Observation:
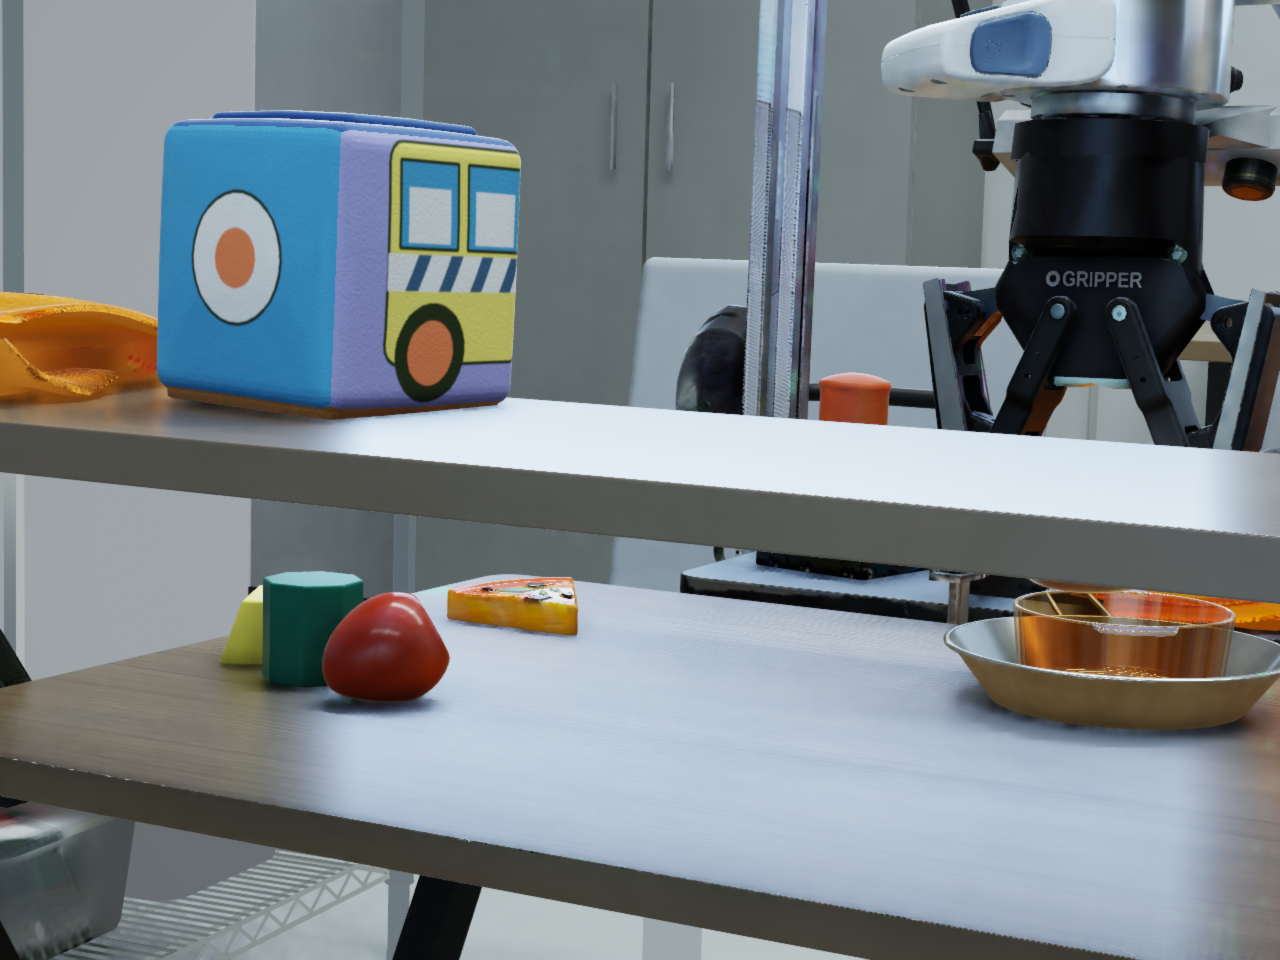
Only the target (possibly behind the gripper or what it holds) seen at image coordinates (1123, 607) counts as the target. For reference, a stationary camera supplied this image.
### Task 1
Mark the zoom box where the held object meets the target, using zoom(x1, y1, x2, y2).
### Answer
zoom(800, 340, 1280, 820)
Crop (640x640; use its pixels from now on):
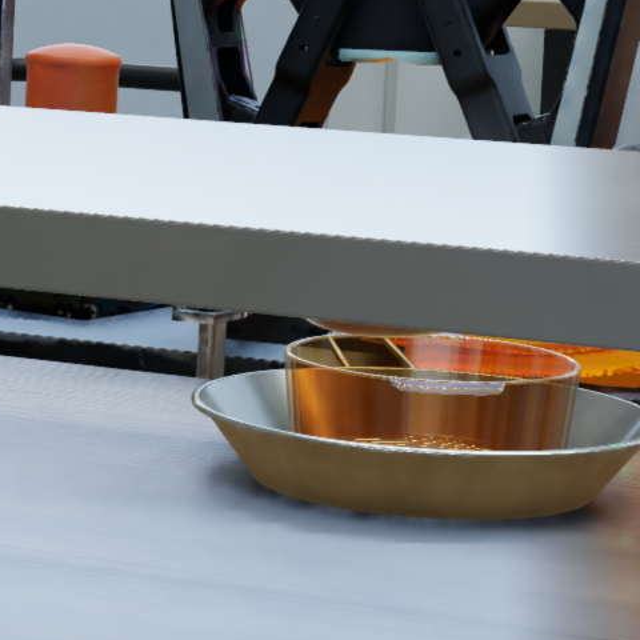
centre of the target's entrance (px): (431, 356)
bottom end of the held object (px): (385, 320)
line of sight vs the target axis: 80.9°
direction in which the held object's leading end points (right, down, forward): [0.02, 0.97, 0.23]
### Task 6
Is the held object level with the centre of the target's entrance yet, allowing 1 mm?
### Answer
no
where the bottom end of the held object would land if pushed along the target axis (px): (384, 353)
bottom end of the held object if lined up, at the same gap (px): (433, 323)
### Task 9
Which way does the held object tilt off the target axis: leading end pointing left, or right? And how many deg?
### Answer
1.5° right
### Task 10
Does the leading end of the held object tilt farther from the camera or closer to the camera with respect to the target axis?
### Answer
farther
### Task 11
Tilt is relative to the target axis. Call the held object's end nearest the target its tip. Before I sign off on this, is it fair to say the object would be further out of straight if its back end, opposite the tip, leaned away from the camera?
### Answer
No
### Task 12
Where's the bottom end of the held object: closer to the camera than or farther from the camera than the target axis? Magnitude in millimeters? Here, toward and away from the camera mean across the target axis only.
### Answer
Hard to tell from this view: probably between 7 mm closer and 4 mm farther. A closer look or another angle would help.
